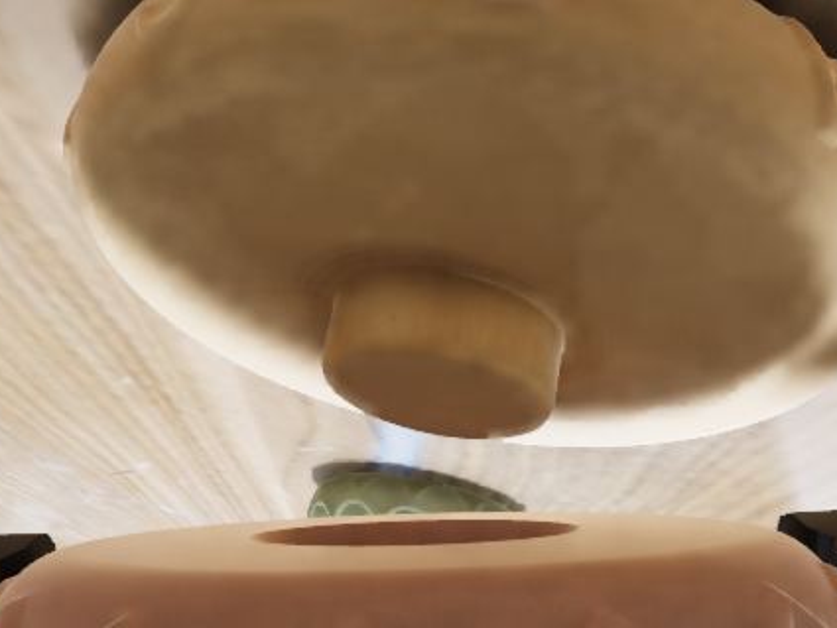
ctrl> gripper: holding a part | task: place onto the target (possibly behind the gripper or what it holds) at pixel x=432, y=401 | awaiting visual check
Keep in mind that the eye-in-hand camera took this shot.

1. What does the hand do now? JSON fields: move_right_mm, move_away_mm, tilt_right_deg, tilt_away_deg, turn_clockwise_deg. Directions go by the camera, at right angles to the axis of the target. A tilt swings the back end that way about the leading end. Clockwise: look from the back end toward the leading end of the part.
{"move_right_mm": -0.5, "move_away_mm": -0.2, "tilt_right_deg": -13, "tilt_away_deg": -15, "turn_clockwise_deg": 0}

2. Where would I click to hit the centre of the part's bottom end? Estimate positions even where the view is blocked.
[415, 530]

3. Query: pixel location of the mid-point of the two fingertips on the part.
[417, 579]

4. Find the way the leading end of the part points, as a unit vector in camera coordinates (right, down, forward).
[-0.03, -0.92, 0.38]

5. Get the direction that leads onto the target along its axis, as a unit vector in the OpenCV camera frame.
[0.19, -0.78, 0.59]

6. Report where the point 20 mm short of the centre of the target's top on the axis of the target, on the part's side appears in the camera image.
[396, 609]

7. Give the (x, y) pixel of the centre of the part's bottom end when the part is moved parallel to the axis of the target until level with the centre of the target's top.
[437, 402]

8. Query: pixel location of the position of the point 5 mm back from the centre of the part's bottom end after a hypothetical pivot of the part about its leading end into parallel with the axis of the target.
[405, 586]

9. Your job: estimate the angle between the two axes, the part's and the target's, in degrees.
19
